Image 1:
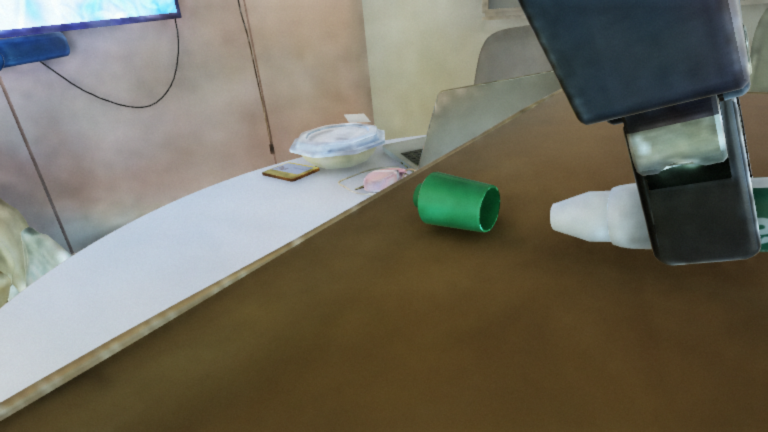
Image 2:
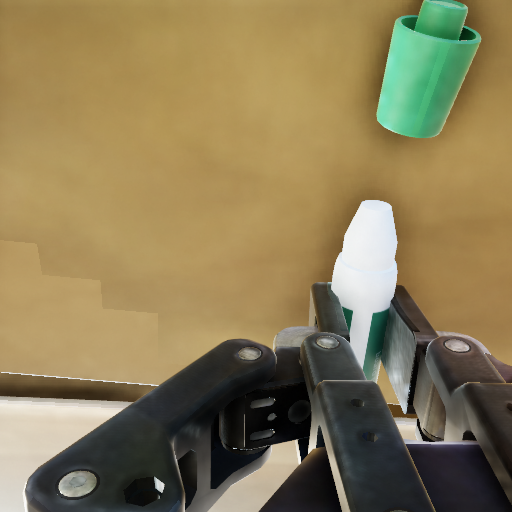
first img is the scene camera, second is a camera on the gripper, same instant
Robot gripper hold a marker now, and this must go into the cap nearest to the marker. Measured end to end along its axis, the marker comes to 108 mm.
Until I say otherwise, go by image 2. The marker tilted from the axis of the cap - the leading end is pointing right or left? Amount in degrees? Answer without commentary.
7° left
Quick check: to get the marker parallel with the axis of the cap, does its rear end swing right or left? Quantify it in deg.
7° left
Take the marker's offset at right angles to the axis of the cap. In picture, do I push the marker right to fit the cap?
Yes
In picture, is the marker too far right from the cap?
No
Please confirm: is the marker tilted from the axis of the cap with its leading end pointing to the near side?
No
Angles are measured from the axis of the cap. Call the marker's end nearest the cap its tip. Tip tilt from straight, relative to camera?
9° away from the camera.
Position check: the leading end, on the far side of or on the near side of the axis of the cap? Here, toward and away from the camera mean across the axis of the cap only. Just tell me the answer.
Near side
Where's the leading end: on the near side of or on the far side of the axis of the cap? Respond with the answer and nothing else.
Near side
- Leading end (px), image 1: (554, 216)
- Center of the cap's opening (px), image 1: (489, 209)
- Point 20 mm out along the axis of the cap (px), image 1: (548, 220)
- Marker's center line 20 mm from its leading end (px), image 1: (627, 216)
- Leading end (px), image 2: (376, 205)
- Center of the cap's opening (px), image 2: (408, 123)
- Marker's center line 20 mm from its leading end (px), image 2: (365, 270)
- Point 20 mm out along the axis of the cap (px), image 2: (386, 192)
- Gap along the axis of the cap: 23 mm
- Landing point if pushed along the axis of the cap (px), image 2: (400, 127)
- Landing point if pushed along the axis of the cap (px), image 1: (486, 203)
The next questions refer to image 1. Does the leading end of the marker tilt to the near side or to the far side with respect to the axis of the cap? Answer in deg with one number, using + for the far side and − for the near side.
1
